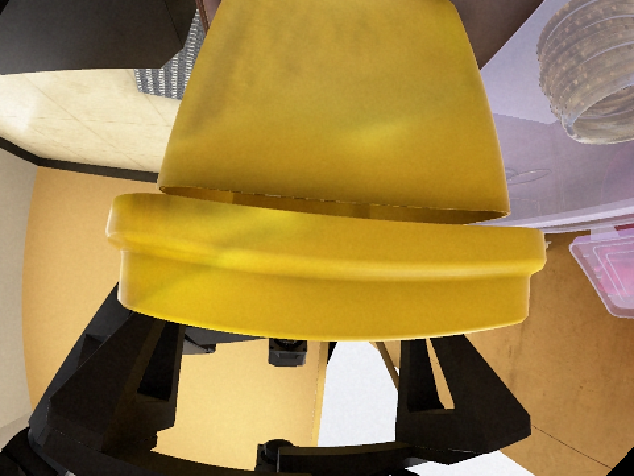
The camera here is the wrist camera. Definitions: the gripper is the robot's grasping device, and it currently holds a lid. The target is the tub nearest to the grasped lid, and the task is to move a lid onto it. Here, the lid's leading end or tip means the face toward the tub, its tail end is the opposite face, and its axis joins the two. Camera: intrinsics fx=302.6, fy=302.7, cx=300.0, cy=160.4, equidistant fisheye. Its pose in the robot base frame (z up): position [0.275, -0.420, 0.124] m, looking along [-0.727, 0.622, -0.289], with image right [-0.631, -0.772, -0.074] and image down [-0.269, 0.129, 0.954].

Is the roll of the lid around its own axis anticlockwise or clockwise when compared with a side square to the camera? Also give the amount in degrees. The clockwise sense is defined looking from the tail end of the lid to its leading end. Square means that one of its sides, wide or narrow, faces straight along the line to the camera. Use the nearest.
8.2 deg clockwise
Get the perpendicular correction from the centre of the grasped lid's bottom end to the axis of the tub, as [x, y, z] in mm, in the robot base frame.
[-7.3, 4.1, 0.0]
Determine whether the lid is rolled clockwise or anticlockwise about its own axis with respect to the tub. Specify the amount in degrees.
0.8 deg clockwise
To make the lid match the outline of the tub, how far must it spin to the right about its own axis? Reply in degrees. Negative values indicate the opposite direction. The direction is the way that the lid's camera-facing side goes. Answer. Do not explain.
-0.8
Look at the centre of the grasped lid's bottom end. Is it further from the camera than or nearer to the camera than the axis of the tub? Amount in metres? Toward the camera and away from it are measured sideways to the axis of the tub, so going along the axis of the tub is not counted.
Can't tell exactly from this view: probably between 0.031 m nearer and 0.005 m nearer. A closer look or another angle would help.
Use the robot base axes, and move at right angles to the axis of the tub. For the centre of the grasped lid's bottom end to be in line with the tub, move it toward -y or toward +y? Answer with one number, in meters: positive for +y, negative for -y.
0.004
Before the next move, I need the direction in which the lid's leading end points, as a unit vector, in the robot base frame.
[-0.18, 0.14, -0.97]
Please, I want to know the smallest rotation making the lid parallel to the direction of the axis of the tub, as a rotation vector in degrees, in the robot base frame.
[-8, -10, 0]
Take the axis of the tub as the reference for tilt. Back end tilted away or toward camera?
toward
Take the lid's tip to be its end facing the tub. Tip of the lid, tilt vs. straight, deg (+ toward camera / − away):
-13.0°
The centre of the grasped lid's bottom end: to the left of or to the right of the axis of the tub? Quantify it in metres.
0.001 m left
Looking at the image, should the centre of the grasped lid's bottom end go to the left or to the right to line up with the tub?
Right
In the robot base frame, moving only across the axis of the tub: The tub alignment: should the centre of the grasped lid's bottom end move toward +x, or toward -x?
-x
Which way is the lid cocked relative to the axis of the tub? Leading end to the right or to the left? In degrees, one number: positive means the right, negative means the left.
-0.3
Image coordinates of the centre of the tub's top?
(314, 226)
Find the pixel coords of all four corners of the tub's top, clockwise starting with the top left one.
(131, 176), (533, 209), (367, 238), (227, 227)
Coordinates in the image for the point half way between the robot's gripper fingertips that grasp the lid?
(303, 269)
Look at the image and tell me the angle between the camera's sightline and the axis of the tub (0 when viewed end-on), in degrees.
85.5
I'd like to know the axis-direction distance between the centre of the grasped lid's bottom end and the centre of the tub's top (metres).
0.018
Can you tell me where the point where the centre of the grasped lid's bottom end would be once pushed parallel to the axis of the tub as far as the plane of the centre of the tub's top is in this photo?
(311, 224)
